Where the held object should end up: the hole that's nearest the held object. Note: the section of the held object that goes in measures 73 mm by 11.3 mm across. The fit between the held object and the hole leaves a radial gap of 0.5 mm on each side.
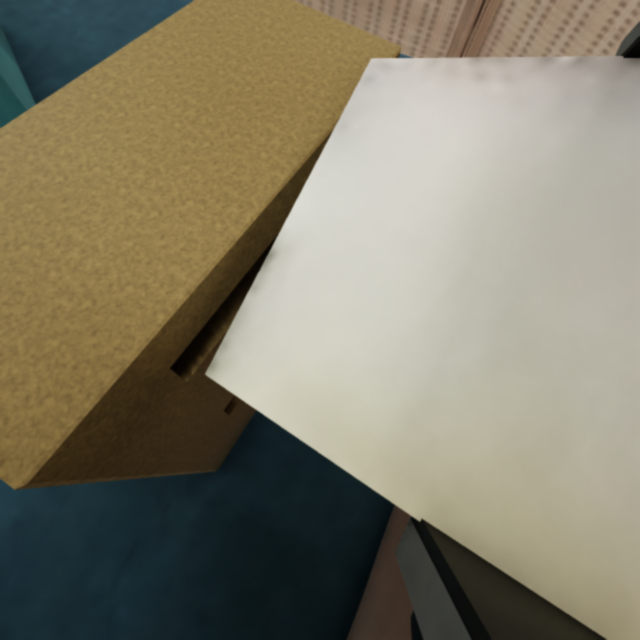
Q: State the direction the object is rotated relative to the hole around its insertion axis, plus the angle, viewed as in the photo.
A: counterclockwise, 18°
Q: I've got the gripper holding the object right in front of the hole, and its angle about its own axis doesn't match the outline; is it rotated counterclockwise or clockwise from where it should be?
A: It's rotated 18° counterclockwise from where it should be.
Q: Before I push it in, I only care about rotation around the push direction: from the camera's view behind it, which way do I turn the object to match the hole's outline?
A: Clockwise
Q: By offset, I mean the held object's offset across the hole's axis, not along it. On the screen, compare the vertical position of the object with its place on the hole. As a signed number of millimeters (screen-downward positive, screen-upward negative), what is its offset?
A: -9 mm
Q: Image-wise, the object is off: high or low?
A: High
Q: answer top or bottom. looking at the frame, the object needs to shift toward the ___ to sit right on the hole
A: bottom
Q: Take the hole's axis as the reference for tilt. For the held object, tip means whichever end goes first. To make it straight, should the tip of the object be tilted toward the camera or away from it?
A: The tip should be tilted 18° toward the camera.
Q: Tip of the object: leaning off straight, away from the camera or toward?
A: Away
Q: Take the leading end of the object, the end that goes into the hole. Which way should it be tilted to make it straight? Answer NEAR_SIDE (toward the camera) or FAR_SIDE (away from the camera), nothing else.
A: NEAR_SIDE
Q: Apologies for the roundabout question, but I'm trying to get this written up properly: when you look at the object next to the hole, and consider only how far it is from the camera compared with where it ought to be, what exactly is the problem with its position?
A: It's too close to the camera
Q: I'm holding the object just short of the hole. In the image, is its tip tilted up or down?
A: Down
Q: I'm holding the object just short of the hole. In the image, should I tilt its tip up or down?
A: Up
